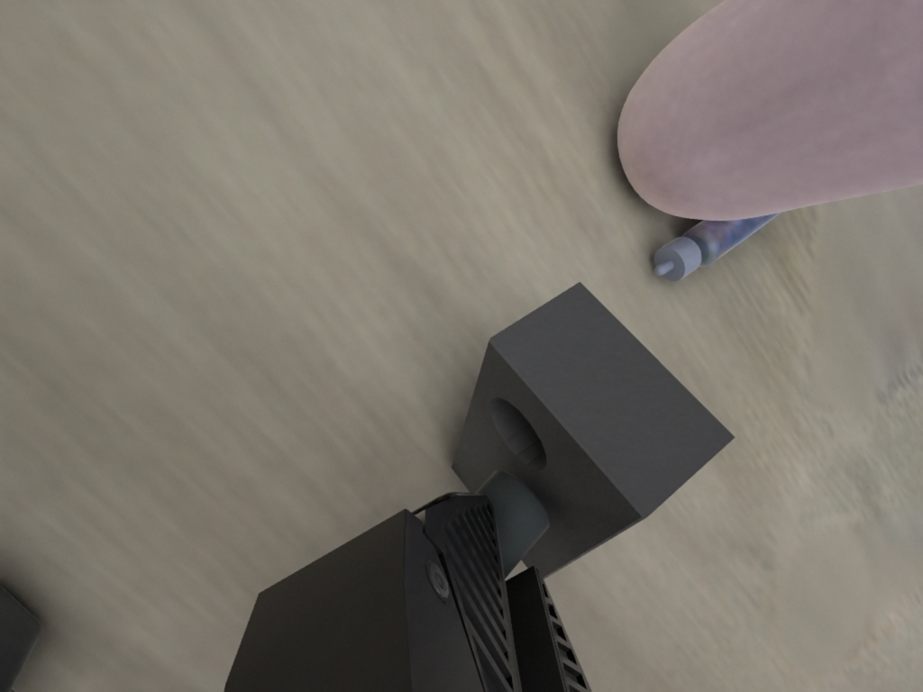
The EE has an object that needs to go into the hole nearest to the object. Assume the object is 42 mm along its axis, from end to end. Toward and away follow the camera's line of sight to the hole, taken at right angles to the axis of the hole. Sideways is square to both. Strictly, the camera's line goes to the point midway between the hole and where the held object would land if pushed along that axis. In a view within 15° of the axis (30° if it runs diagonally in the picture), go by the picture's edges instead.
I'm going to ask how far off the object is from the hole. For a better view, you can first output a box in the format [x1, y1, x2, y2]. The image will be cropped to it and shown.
[410, 360, 660, 610]
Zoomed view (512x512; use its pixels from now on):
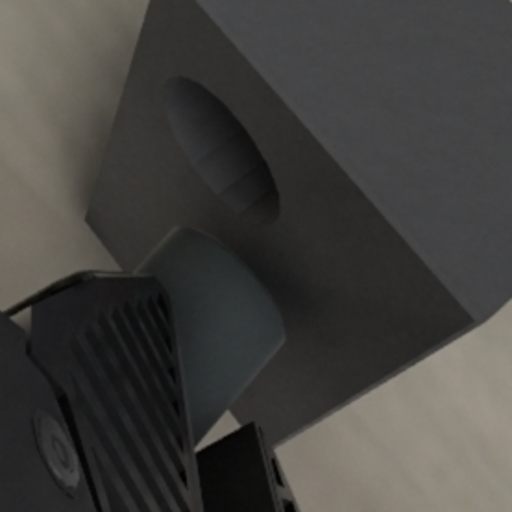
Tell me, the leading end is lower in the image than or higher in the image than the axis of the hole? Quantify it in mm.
12.4 mm lower
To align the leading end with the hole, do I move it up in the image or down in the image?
Up
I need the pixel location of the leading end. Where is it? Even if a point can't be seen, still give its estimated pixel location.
[231, 280]
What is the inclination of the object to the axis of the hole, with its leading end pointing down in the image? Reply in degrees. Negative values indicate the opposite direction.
-6.5
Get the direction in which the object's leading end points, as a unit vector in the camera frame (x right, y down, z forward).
[0.72, -0.58, 0.39]
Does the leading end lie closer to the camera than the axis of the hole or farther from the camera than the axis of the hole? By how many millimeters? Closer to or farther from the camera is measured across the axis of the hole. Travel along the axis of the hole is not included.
12.3 mm farther
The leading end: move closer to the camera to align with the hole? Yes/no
Yes
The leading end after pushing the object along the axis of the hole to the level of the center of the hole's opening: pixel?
[254, 262]
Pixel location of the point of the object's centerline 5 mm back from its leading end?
[202, 310]
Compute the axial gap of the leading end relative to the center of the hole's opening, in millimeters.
3.6
